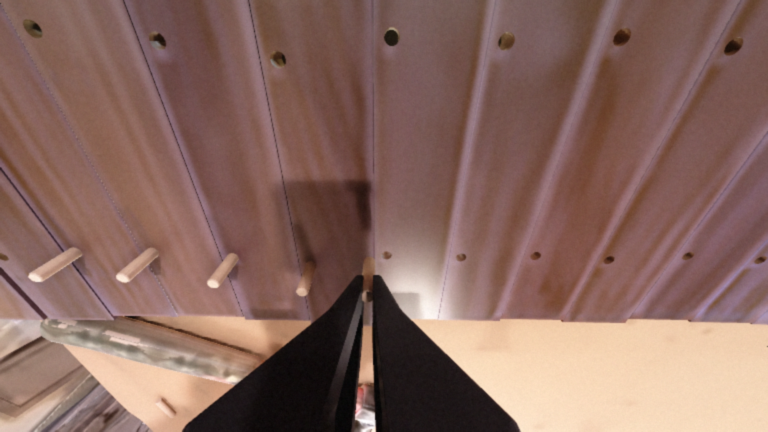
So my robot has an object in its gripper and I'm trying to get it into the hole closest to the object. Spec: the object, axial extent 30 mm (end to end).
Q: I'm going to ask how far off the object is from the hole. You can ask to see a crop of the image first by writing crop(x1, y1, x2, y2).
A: crop(320, 230, 430, 340)
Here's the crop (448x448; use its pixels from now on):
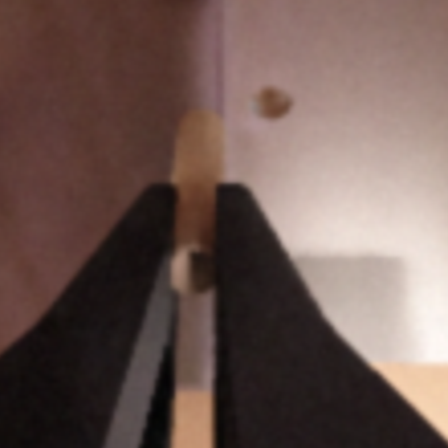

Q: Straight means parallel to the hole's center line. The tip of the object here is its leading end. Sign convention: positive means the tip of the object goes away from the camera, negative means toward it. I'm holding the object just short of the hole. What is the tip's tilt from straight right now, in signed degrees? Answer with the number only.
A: 15

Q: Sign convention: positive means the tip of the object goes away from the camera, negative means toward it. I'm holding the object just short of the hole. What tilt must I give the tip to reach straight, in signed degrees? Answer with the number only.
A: -15

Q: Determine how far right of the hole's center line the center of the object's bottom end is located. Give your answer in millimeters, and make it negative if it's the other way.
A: -8.3

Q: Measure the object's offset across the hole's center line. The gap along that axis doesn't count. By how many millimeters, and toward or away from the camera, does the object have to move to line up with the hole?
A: 3.9 mm away from the camera.

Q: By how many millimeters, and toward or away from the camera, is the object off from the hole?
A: 3.9 mm toward the camera.

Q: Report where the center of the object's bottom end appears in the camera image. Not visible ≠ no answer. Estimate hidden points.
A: x=202, y=127

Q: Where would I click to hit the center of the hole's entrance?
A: x=271, y=103

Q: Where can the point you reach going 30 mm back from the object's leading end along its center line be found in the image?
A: x=193, y=272

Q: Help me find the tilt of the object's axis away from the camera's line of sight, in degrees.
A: 26°

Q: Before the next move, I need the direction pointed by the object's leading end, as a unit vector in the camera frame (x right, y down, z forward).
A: [-0.02, -0.28, 0.96]

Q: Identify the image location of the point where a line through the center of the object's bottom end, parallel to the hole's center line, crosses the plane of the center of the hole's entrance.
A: x=206, y=77

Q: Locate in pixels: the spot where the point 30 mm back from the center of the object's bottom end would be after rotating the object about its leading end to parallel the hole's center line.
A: x=186, y=336

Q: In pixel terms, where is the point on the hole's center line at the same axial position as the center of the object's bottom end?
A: x=271, y=154
